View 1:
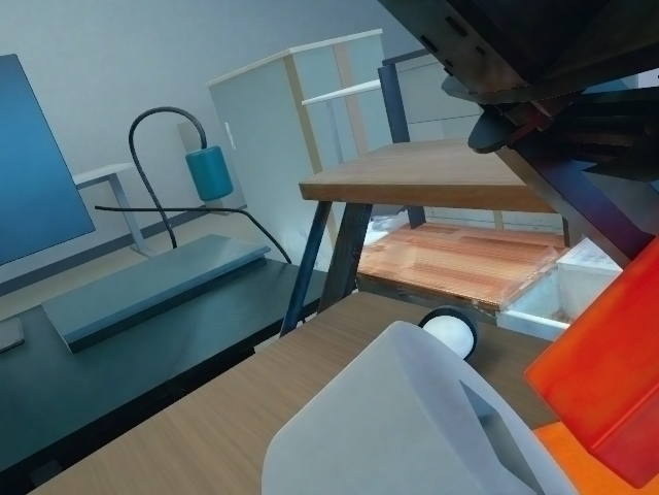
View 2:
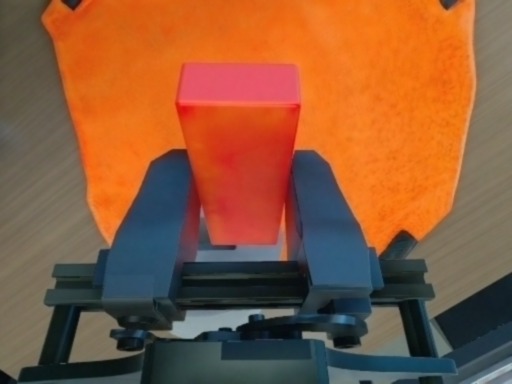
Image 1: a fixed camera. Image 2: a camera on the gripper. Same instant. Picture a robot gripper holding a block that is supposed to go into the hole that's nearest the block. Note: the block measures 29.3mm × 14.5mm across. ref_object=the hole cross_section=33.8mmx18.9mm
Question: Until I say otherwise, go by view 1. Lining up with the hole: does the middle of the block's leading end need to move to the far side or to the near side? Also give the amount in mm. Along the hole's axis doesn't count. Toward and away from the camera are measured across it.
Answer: 20 mm to the far side

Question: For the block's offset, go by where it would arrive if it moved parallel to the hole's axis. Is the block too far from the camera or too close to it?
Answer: Too close to the camera, by 20 mm.

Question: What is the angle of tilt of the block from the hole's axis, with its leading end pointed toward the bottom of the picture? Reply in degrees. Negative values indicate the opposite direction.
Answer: 5

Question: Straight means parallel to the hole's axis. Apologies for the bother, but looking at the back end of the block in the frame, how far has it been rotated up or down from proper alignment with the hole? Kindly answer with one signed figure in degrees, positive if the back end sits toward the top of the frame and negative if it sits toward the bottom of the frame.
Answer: +5°

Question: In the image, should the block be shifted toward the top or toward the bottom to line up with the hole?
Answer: Toward the top

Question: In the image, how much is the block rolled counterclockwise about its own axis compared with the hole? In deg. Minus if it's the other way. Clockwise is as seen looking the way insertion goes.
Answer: -4

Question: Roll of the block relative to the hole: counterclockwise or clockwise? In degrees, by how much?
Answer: 4° clockwise
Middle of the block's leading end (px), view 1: (572, 426)
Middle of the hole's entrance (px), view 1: (499, 434)
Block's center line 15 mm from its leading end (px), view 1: (622, 377)
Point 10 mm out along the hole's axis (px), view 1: (527, 411)
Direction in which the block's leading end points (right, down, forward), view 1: [-0.62, 0.76, 0.18]
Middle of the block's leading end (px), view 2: (244, 230)
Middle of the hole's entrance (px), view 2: (202, 233)
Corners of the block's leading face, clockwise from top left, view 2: (213, 216), (276, 216), (277, 246), (211, 245)
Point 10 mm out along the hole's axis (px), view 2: (201, 223)
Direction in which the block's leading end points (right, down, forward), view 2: [-0.01, 0.51, 0.86]
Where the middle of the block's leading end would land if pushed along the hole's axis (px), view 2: (242, 248)
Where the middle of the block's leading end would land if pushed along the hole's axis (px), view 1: (508, 476)

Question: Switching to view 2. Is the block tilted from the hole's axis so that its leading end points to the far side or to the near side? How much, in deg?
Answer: 4° to the far side

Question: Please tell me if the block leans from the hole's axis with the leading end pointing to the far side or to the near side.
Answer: Far side
